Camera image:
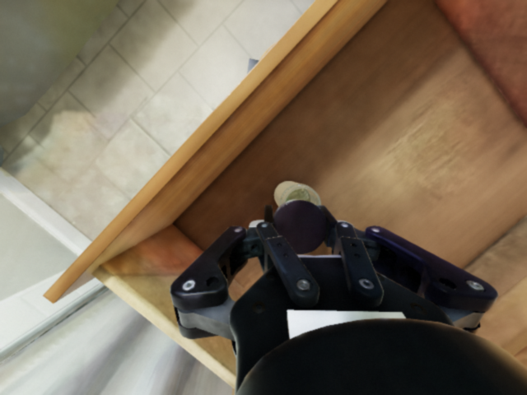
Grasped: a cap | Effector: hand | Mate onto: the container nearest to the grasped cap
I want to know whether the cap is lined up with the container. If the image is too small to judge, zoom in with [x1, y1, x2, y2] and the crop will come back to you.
[240, 150, 350, 260]
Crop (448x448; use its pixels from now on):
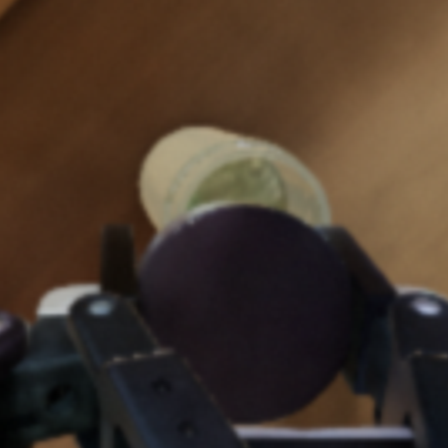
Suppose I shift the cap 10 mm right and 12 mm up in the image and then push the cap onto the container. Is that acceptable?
Not yet. Tilt the cap's rear end 5° down in the image, pivoting on its leading end. Then make that move, and guide it straight on.
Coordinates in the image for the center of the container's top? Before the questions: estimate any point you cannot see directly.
[253, 227]
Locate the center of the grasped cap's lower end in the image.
[233, 303]
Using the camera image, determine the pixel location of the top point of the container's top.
[255, 148]
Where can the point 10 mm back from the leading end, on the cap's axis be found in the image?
[242, 314]
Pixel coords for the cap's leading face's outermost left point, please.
[129, 303]
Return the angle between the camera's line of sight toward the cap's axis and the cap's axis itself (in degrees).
16
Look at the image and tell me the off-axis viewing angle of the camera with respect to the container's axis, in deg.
17
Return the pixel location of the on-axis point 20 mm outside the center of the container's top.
[274, 244]
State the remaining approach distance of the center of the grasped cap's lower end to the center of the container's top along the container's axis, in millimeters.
Hard to tell from this far: probably 8 to 27 mm. A closer look would help.
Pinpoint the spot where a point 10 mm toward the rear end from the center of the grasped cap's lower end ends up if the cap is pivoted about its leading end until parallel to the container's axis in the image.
[243, 318]
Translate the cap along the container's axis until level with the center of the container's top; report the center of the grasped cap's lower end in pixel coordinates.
[212, 275]
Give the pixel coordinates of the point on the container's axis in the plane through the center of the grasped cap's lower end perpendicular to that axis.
[280, 248]
